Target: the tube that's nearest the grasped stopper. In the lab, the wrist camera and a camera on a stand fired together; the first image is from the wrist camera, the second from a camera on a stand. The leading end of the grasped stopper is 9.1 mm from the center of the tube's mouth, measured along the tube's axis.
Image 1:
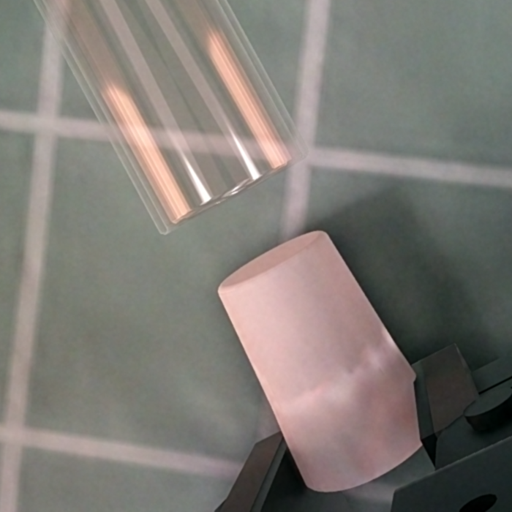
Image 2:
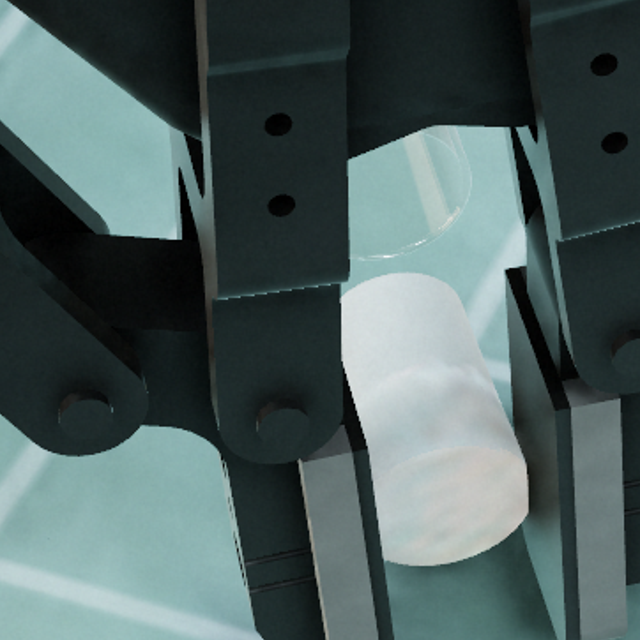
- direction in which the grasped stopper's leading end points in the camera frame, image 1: [-0.47, -0.88, -0.05]
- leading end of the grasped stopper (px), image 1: (270, 258)
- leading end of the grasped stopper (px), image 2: (391, 319)
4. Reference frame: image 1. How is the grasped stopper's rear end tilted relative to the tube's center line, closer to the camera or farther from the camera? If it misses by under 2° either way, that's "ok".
farther
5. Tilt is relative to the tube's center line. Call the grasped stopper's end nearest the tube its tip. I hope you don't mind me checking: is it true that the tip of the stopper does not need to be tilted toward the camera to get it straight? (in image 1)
Yes
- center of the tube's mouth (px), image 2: (385, 195)
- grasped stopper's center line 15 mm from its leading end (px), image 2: (419, 418)
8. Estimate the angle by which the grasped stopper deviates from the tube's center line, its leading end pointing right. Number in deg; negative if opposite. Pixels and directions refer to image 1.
0
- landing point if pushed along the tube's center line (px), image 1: (236, 195)
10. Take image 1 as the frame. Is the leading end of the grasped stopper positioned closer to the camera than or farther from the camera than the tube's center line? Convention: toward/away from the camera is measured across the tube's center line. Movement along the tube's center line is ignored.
farther
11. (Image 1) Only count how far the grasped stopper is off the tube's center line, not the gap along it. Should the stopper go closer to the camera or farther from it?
Closer
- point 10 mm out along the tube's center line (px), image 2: (404, 253)
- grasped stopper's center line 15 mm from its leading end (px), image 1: (325, 359)
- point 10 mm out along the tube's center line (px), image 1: (277, 269)
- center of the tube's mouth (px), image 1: (236, 194)
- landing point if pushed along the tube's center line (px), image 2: (374, 265)
